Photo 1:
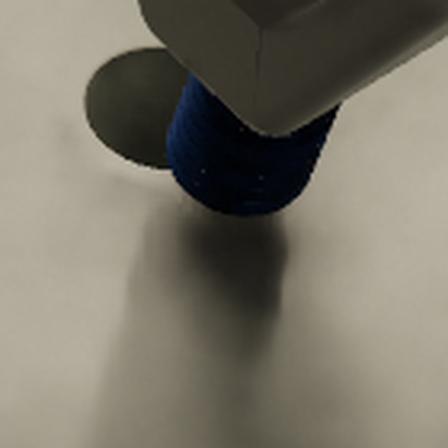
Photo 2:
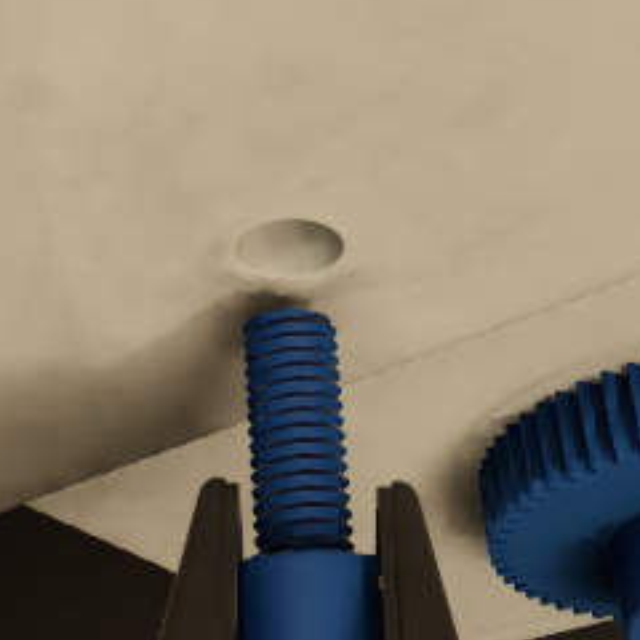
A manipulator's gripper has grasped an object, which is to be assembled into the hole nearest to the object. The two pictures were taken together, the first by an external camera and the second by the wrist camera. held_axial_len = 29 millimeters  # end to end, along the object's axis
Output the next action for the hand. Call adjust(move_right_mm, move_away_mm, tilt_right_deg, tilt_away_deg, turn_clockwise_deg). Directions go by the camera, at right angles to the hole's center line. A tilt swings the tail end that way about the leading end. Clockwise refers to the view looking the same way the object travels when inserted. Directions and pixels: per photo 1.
adjust(-4.3, 5.6, -7, 7, 0)
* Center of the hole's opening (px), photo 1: (166, 107)
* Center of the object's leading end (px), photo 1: (237, 157)
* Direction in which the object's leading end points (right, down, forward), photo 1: [-0.25, 0.53, 0.81]
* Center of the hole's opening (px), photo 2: (289, 250)
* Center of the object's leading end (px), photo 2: (289, 325)
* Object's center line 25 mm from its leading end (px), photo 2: (309, 625)
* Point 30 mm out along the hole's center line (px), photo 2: (309, 601)
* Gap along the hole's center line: 3.2 mm
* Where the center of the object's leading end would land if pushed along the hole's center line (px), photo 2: (287, 294)
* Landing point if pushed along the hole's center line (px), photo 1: (230, 195)
